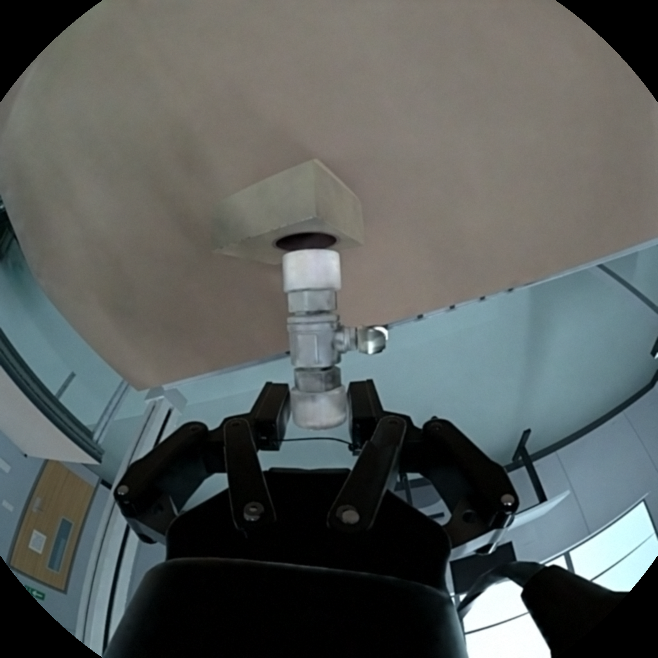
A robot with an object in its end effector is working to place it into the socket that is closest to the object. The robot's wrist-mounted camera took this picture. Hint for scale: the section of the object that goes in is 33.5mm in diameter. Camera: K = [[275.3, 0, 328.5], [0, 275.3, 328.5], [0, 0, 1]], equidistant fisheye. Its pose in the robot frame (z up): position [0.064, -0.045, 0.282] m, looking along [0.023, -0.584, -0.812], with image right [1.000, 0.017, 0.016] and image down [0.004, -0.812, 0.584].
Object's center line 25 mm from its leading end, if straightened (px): (313, 297)
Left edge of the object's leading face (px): (282, 257)
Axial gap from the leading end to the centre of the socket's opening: 7.2 mm
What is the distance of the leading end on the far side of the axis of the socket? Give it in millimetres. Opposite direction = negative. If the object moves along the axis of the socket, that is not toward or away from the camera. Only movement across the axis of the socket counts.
3.8
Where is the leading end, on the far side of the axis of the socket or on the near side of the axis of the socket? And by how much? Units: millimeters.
3.8 mm to the far side
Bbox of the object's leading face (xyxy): [282, 248, 339, 261]
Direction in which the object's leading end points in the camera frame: [-0.05, -1.00, -0.05]
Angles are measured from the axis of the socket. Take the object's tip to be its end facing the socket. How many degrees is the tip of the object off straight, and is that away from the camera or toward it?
2.0°, toward the camera
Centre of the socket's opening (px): (306, 242)
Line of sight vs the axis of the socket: 72.8 degrees
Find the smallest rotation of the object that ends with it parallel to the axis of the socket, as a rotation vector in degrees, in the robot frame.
[-2, 1, 1]
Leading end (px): (310, 255)
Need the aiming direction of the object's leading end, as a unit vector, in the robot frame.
[-0.06, 0.84, -0.54]
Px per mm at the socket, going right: 1.7
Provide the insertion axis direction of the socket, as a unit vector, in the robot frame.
[-0.08, 0.82, -0.57]
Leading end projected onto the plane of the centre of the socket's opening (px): (310, 244)
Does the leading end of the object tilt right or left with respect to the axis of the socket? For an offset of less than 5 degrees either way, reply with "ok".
ok
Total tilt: 2.3 degrees
